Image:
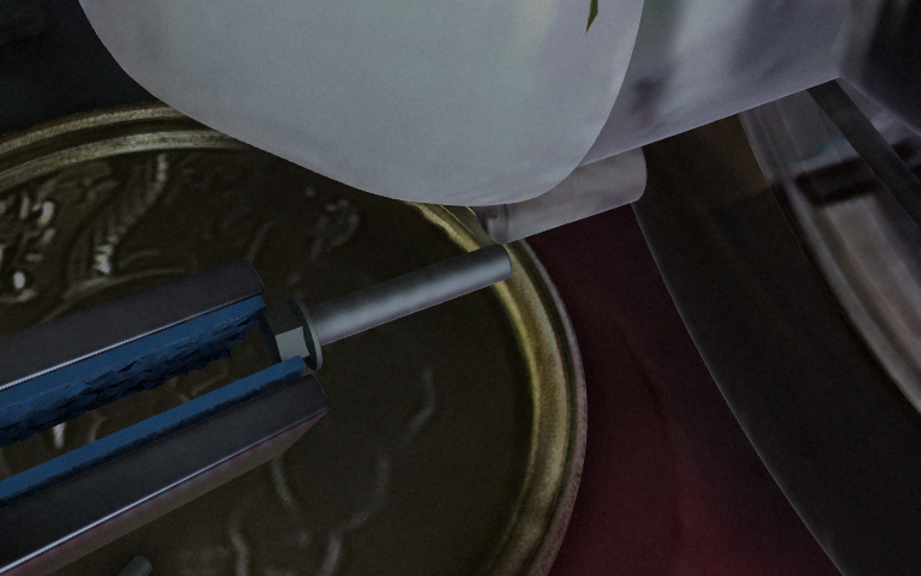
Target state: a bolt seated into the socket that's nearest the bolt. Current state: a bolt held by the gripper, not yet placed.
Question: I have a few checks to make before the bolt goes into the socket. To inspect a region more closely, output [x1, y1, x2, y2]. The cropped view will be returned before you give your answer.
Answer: [340, 60, 660, 380]
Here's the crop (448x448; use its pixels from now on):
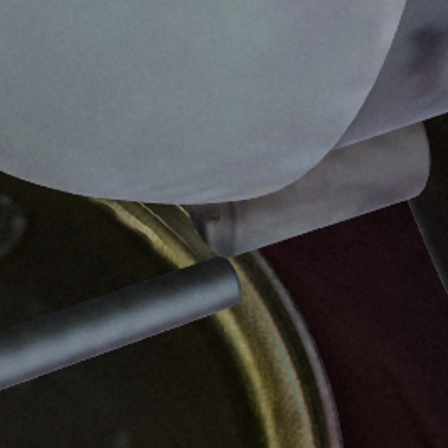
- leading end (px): (230, 279)
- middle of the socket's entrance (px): (204, 196)
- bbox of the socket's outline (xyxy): [191, 169, 218, 223]
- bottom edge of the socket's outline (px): (214, 223)
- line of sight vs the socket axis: 68°
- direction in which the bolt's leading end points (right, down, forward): [0.88, -0.31, 0.36]
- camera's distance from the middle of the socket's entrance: 19.6 cm
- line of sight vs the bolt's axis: 67°
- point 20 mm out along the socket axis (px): (46, 248)
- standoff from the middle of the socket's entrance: 1.9 mm
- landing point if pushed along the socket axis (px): (245, 274)

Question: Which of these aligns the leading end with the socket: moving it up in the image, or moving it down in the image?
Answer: up

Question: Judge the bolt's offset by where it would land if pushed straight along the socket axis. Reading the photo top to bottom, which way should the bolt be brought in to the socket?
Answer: Toward the top

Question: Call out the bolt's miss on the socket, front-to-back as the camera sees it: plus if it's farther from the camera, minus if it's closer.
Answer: -4.0 mm
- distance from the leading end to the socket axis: 10.7 mm
